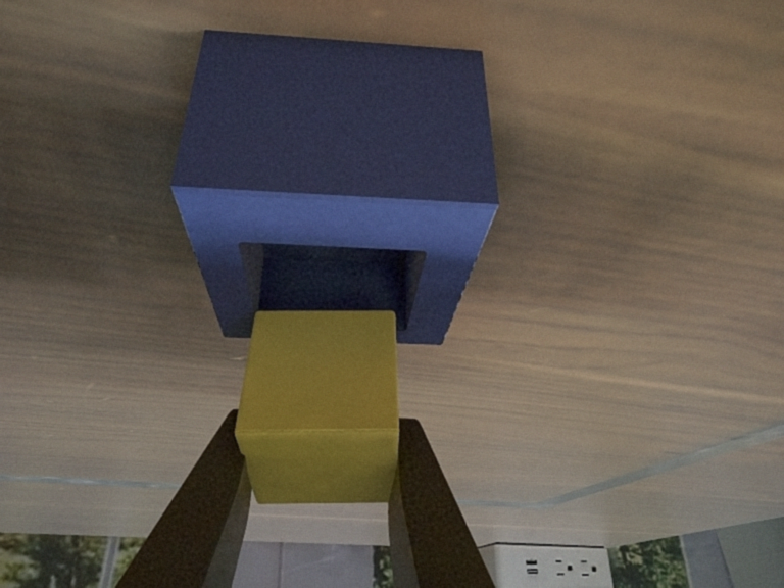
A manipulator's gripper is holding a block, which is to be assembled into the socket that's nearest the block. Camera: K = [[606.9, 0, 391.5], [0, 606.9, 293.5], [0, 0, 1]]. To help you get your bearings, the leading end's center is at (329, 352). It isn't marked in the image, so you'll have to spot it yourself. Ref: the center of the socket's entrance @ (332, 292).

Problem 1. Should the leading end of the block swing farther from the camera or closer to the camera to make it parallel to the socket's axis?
closer

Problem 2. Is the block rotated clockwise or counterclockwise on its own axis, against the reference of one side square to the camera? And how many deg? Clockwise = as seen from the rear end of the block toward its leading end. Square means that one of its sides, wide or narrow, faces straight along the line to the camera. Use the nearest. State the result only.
5 degrees counterclockwise

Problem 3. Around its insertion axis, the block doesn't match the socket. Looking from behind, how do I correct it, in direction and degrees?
Clockwise by 4°

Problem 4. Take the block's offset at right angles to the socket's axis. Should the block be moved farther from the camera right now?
No

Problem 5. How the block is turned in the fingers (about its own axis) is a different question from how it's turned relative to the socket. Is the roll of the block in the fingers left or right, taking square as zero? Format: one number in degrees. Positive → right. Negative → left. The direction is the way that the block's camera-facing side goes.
-5

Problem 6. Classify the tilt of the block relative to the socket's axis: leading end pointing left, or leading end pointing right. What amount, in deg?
0 degrees
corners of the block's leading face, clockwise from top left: (255, 309), (395, 309), (392, 388), (272, 389)
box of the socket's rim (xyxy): [237, 241, 427, 331]
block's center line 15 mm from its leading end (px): (324, 420)
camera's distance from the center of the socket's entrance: 10.3 cm
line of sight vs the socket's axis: 61 degrees
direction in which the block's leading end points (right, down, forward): [-0.02, -0.73, 0.69]
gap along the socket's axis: 3 mm
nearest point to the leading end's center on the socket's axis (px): (331, 310)
